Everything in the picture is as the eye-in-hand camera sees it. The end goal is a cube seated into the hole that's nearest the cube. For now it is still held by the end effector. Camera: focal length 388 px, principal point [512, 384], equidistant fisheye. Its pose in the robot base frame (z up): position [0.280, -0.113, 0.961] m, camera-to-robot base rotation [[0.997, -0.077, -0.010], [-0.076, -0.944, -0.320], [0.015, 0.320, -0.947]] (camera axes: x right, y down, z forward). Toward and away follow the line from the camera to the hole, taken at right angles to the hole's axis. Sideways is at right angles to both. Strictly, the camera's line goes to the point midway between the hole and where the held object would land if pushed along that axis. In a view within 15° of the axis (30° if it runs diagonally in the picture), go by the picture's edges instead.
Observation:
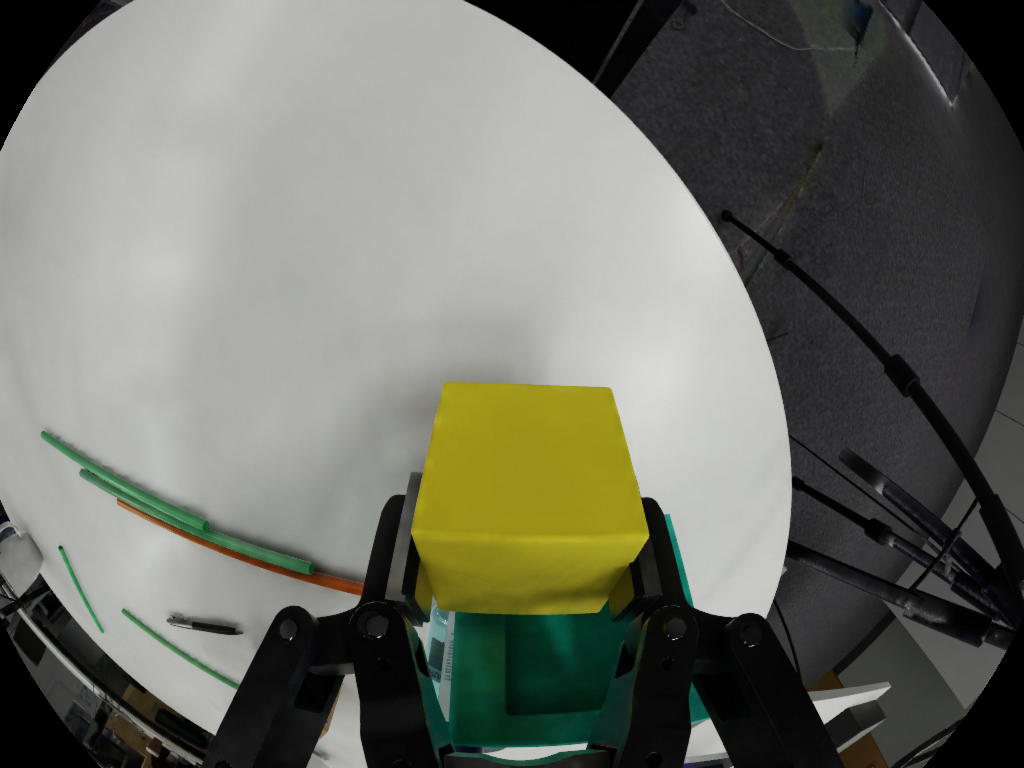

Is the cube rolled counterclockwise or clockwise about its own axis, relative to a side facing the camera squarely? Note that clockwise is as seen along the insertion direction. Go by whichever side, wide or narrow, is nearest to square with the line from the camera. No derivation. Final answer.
counterclockwise
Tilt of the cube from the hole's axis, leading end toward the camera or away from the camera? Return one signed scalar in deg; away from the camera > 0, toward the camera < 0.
-1
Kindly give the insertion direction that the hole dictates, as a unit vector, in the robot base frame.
[-0.10, -0.93, -0.35]
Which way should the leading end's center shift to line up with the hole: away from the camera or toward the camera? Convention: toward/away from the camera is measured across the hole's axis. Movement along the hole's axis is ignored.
toward
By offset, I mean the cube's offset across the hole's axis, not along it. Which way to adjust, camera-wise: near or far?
Near.
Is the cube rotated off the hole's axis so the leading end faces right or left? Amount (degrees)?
0°
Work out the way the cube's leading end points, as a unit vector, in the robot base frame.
[-0.10, -0.94, -0.33]
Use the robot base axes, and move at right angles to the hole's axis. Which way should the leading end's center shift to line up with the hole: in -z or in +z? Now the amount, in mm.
+z, 29 mm
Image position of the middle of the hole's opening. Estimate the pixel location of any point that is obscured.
[582, 637]
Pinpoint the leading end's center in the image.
[519, 545]
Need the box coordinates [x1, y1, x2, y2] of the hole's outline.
[505, 565, 665, 715]
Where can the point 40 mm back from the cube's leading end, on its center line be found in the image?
[527, 472]
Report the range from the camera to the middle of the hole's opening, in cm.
13.5 cm
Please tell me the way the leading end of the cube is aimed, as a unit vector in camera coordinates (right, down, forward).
[-0.03, 0.79, 0.62]
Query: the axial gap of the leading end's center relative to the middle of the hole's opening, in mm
11 mm
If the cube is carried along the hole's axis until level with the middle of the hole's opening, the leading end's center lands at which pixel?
[518, 558]
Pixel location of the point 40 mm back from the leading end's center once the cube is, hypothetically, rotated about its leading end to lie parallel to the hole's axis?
[528, 474]
